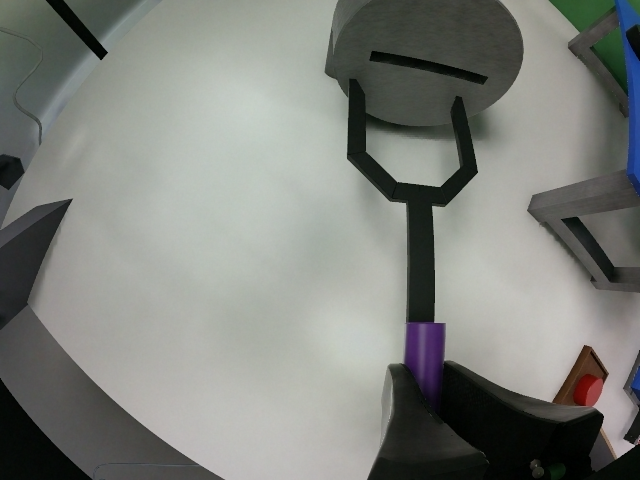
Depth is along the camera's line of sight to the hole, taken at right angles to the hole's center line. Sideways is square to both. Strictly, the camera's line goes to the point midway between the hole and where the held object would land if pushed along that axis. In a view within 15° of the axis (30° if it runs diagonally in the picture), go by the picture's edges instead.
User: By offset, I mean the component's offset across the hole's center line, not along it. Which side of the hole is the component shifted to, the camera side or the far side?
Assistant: The far side, 9.1 mm.
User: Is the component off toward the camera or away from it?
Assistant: away
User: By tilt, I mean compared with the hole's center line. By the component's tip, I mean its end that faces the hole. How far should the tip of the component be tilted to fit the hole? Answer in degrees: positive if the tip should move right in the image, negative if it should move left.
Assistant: -3°
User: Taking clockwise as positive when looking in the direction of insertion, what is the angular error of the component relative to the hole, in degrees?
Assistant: -3°
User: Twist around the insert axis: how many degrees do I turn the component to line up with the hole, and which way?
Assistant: 3°, clockwise
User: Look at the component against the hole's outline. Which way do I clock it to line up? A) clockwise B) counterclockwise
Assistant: A
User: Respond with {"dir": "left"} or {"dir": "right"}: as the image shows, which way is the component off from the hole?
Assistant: {"dir": "left"}
